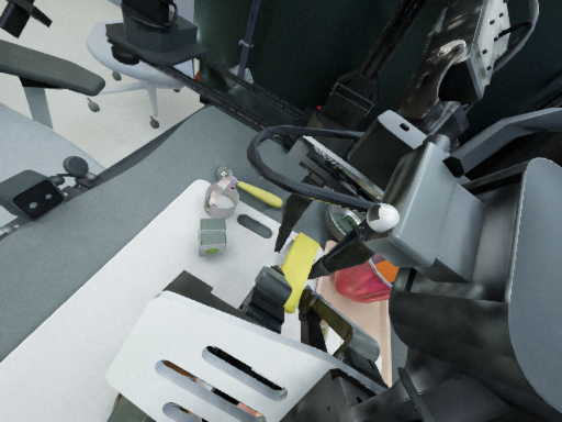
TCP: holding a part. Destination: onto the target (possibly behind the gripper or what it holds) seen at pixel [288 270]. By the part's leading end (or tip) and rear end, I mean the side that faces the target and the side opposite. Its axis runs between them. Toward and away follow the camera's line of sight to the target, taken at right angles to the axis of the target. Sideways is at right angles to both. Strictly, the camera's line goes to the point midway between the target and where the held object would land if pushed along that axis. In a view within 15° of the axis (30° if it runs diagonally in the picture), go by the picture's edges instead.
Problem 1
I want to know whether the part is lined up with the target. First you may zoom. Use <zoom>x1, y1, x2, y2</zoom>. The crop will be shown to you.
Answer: <zoom>200, 160, 370, 330</zoom>
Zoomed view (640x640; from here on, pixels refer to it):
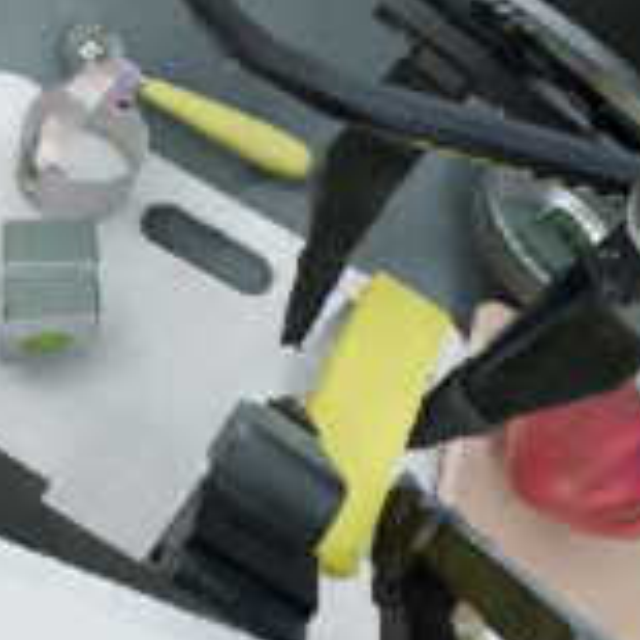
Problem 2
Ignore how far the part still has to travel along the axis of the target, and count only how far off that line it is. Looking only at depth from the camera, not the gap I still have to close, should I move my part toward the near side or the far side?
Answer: Toward the far side.
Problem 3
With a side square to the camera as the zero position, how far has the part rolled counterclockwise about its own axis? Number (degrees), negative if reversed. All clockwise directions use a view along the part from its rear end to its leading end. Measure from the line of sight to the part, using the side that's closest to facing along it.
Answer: 33
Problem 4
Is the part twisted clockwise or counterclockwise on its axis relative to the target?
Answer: counterclockwise
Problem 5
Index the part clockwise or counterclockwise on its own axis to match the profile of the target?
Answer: clockwise
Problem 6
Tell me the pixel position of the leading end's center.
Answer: [351, 417]
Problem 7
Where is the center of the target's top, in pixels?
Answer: [334, 417]
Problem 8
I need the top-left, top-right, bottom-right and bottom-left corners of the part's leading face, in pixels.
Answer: [363, 283], [433, 330], [337, 584], [248, 527]
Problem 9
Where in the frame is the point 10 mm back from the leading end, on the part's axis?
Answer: [369, 407]
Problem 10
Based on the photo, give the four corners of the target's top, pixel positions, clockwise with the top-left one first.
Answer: [350, 293], [443, 378], [314, 575], [201, 465]
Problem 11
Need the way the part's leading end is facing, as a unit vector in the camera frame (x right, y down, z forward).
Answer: [-0.40, 0.47, 0.78]
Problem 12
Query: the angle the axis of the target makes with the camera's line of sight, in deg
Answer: 32°
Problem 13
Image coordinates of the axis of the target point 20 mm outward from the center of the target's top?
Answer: [366, 390]
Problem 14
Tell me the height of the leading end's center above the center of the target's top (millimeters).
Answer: 10.3 mm
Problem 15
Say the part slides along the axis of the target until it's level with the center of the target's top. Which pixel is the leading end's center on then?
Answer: [335, 430]
